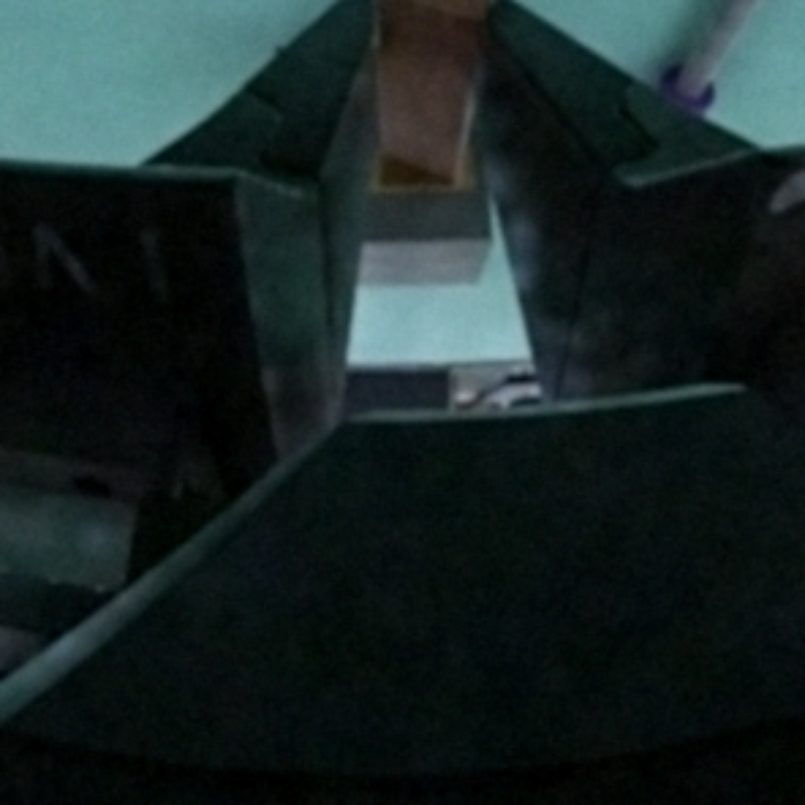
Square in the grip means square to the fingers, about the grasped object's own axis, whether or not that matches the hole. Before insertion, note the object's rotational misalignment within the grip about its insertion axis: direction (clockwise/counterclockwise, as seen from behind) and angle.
Clockwise, 23°
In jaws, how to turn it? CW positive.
-23°
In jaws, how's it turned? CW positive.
+23°
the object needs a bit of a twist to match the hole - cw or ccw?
ccw
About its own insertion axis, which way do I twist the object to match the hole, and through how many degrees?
Counterclockwise, through 23 degrees.
